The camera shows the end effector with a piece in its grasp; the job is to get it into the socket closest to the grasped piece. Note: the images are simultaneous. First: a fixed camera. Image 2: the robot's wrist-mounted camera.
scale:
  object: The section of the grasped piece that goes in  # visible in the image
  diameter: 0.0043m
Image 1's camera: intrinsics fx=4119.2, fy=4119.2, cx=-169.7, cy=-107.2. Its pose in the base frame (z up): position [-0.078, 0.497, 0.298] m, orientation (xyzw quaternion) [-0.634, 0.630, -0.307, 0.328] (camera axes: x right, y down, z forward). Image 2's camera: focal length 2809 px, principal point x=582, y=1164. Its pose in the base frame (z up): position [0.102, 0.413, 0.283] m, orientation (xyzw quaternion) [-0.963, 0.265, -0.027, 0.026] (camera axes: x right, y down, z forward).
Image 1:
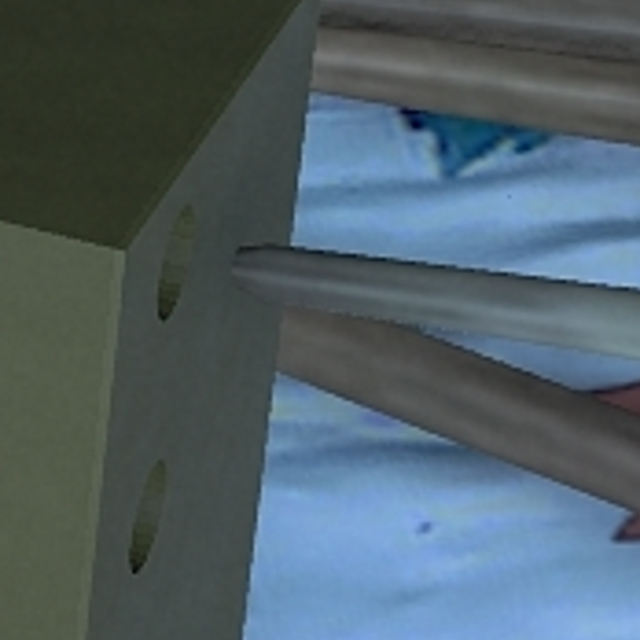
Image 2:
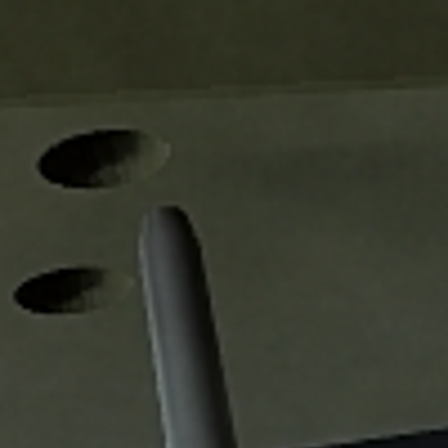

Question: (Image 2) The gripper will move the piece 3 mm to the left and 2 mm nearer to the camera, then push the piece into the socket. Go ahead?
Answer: No. Swing the piece's tail end 7° further from the camera, pivoting on its leading end. Then make that move, and slide it straight in.
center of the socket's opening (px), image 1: x=176, y=262
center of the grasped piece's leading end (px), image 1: x=237, y=267
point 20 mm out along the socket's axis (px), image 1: x=484, y=336
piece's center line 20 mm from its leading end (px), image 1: x=544, y=311
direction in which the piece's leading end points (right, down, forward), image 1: [-0.92, -0.10, 0.39]
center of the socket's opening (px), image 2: x=103, y=160
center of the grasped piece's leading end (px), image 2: x=164, y=218
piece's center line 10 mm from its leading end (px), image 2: x=190, y=374
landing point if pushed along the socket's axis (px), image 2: x=155, y=165
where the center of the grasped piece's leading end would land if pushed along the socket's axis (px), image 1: x=189, y=255
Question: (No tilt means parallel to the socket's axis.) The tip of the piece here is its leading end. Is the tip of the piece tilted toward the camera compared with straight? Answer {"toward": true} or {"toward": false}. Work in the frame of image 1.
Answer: {"toward": false}
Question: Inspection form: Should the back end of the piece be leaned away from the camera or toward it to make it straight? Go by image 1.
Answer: The back end should be leaned 5° away from the camera.
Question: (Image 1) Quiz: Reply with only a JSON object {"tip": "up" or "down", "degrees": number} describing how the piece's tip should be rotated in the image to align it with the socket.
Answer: {"tip": "up", "degrees": 5}
